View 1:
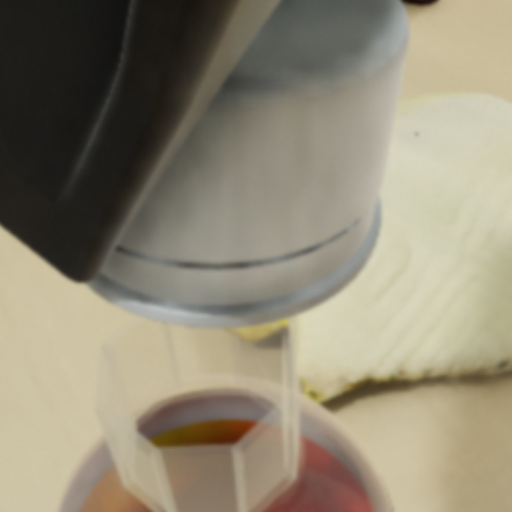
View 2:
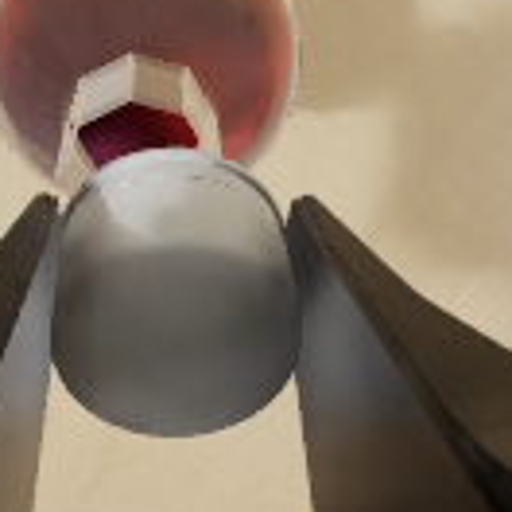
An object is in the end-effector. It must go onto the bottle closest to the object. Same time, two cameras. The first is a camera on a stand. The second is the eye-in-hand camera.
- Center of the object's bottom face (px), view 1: (217, 207)
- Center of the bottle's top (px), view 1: (194, 368)
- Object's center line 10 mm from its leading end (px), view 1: (215, 124)
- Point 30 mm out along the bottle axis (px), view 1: (158, 163)
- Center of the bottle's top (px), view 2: (137, 169)
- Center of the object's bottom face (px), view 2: (171, 248)
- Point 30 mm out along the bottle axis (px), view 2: (134, 260)
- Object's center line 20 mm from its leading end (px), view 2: (174, 333)
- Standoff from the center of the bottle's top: 21.9 mm
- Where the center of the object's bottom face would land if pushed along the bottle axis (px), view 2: (169, 184)
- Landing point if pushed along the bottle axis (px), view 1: (232, 345)
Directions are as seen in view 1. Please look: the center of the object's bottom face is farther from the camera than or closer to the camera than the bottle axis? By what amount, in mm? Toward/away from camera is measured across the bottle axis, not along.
Farther, 2.7 mm
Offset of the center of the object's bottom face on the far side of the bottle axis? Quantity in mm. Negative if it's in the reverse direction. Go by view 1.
+2.7
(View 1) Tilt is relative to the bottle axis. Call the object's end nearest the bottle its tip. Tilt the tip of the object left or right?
Right
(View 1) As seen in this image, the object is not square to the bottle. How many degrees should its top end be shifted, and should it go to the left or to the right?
3.6 degrees, to the left
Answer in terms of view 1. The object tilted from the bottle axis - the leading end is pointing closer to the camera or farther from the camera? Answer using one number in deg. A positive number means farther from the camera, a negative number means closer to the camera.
+2.0
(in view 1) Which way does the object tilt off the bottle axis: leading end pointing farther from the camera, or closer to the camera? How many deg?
Farther, 2.0°
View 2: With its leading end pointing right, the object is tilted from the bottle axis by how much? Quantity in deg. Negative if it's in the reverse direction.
-0.4
